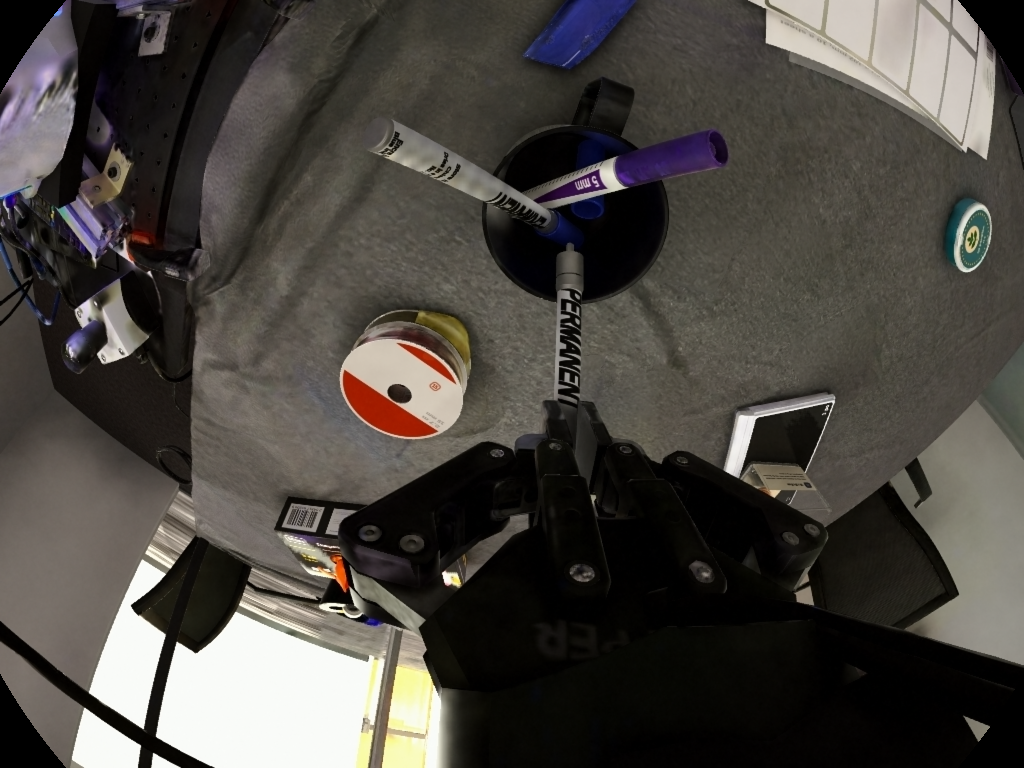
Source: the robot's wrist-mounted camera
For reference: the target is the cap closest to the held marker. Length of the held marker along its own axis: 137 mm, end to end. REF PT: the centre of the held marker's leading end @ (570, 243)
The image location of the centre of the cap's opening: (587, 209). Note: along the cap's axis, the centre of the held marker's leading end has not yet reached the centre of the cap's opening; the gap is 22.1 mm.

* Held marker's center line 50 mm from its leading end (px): (568, 341)
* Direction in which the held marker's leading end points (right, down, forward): [0.06, -0.98, 0.17]
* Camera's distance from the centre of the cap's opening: 21.3 cm
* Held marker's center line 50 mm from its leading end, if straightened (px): (558, 340)
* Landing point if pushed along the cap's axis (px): (573, 207)
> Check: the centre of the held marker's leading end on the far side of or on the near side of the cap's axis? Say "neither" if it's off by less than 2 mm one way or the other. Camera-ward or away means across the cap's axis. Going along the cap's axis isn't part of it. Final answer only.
neither
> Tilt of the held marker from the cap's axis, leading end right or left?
Left
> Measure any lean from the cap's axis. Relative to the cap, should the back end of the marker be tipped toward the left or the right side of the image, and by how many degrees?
Toward the left side, 5 degrees
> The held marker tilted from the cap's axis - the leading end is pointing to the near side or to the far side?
Near side
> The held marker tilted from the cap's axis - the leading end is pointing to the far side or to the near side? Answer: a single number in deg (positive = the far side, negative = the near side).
-2
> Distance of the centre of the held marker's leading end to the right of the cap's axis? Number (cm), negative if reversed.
-0.70
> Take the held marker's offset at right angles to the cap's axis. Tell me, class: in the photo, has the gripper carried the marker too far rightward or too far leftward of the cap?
It has carried it too far leftward.
